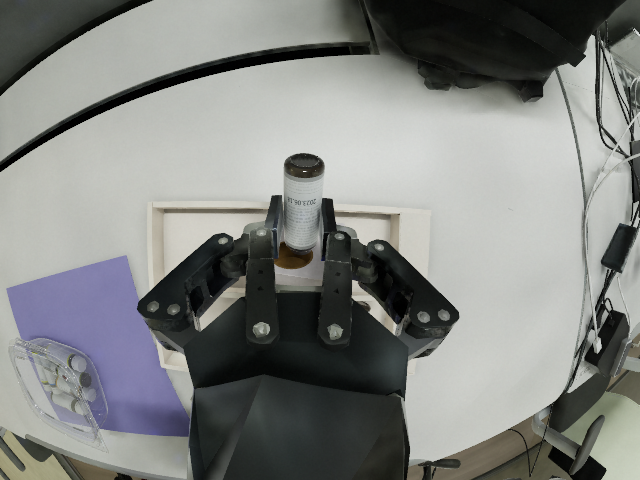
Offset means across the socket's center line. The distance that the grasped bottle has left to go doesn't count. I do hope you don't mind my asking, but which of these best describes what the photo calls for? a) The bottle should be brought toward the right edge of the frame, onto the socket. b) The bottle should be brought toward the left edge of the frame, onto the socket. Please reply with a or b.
b
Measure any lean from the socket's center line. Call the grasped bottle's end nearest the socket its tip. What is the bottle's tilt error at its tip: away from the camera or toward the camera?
The tip is off by 6° away from the camera.
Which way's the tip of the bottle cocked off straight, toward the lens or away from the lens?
Away
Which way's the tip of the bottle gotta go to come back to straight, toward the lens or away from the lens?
Toward
